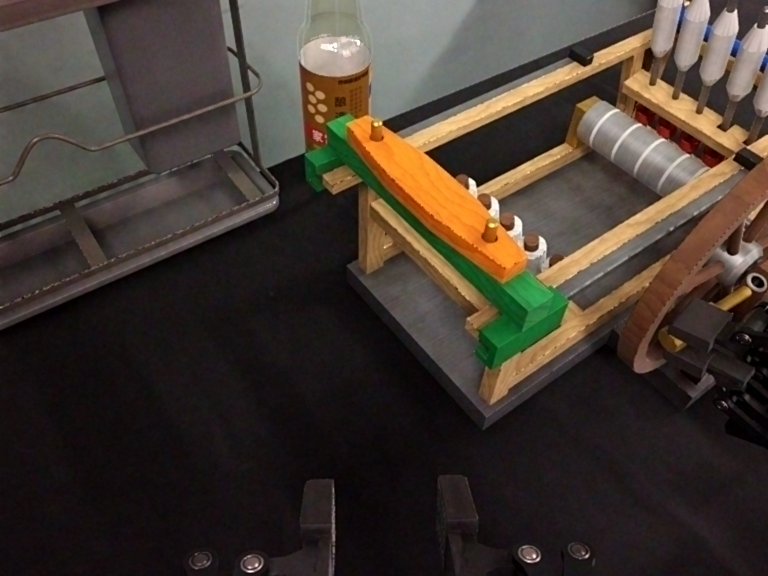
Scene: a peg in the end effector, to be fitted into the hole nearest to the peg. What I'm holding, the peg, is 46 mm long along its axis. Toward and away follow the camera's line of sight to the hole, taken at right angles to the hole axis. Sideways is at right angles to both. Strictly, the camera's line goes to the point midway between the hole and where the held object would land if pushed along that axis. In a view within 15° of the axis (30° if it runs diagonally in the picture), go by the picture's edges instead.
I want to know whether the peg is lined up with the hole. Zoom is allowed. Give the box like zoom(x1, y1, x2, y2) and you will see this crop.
zoom(668, 240, 768, 340)
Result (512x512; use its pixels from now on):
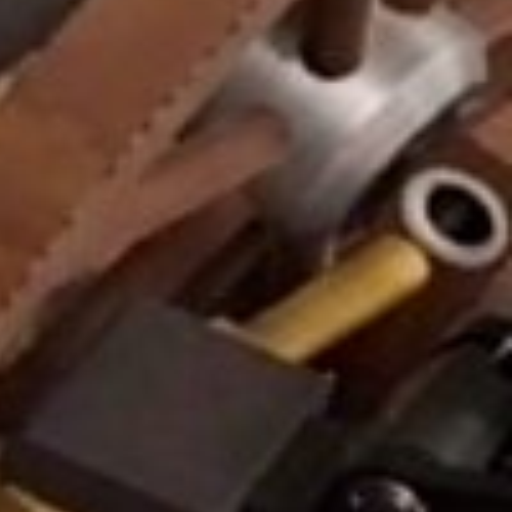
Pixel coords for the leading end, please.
x=409, y=256
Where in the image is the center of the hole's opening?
x=455, y=217
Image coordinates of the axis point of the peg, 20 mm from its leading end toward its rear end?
x=233, y=369
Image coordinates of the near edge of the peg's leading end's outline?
x=424, y=244
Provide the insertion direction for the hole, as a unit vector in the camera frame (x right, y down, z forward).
[0.81, -0.46, 0.38]
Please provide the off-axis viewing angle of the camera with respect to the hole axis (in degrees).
44
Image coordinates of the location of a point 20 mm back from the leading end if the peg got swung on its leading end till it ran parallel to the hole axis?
x=263, y=368
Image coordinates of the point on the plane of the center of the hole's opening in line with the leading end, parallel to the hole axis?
x=460, y=218
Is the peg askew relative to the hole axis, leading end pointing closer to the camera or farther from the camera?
Closer
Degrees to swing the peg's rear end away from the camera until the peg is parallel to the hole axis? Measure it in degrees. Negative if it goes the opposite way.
-8
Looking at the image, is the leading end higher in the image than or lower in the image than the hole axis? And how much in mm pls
0.3 mm lower
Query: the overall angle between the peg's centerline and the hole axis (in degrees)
9
